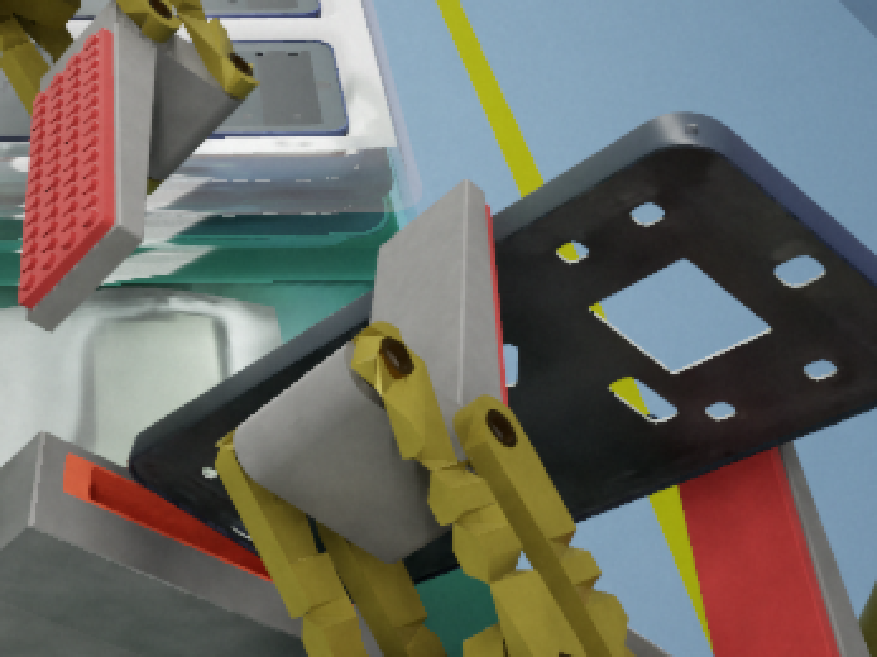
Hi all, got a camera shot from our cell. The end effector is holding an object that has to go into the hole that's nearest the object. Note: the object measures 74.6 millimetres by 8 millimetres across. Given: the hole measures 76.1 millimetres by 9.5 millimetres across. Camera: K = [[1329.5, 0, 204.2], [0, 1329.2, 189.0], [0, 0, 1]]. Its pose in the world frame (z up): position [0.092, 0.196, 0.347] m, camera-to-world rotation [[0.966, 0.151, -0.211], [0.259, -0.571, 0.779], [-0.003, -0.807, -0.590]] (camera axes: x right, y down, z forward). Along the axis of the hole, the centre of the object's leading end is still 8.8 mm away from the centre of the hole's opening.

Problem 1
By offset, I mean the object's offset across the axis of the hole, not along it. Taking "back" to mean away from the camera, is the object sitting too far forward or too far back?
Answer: too far forward

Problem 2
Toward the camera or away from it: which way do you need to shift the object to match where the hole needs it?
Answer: Away

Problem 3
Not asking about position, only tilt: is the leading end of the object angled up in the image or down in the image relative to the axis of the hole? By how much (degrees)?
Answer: 7° up

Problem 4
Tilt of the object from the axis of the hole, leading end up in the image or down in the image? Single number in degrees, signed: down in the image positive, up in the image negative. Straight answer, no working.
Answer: -7

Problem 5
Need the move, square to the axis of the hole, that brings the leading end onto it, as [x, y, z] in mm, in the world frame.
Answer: [-0.2, 2.0, 0.0]

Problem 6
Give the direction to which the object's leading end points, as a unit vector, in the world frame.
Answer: [-0.64, 0.09, -0.76]

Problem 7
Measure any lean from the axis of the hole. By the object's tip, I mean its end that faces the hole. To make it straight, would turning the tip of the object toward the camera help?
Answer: Yes

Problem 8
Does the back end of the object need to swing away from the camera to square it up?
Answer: Yes

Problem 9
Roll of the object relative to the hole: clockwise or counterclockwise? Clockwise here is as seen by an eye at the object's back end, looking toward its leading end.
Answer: clockwise

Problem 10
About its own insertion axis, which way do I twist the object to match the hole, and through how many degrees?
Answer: Counterclockwise, through 7 degrees.

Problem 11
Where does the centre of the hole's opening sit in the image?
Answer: (216, 538)

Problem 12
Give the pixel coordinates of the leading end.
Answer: (236, 529)

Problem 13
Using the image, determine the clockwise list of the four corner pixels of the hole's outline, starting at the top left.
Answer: (91, 465), (331, 573), (333, 606), (88, 498)

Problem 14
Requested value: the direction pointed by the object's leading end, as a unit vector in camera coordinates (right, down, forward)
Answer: [-0.59, 0.46, 0.66]

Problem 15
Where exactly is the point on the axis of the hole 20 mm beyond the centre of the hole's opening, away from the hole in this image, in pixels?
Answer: (266, 501)

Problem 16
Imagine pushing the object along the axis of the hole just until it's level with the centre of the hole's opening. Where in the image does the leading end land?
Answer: (215, 544)
